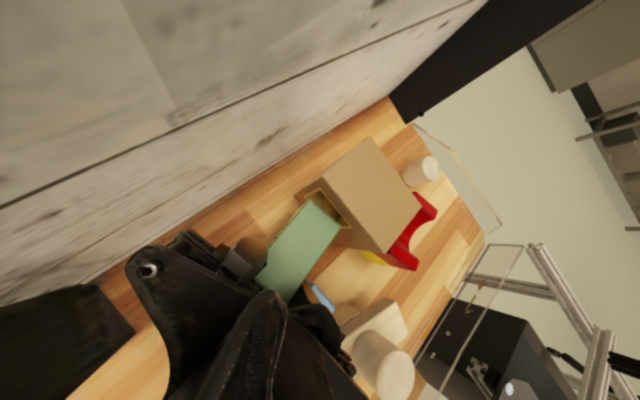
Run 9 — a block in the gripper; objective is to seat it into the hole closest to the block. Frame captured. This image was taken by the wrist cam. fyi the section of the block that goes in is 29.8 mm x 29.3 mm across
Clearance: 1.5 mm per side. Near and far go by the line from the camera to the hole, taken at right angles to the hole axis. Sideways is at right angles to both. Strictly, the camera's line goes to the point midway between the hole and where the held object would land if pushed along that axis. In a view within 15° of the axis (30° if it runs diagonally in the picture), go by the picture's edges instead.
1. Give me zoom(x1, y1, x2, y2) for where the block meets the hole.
zoom(210, 160, 370, 320)
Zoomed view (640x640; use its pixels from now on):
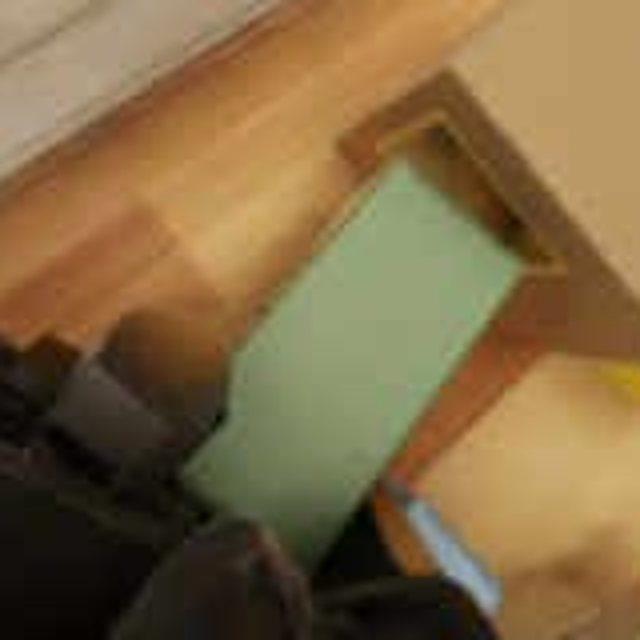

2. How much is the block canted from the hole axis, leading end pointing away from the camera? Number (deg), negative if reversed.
0

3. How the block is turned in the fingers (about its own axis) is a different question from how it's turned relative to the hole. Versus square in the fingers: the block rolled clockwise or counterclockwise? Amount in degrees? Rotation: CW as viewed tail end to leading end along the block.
6° counterclockwise

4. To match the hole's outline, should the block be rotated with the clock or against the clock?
with

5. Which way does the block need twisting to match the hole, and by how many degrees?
Clockwise, 6°
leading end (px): [441, 220]
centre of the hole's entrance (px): [463, 202]
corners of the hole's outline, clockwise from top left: [383, 150], [441, 120], [558, 264], [481, 268]
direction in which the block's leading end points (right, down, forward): [0.59, -0.71, 0.38]

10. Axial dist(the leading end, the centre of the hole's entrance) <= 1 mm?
no
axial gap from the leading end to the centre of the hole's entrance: 0.007 m
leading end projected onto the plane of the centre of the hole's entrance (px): [466, 197]
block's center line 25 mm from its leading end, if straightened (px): [343, 314]
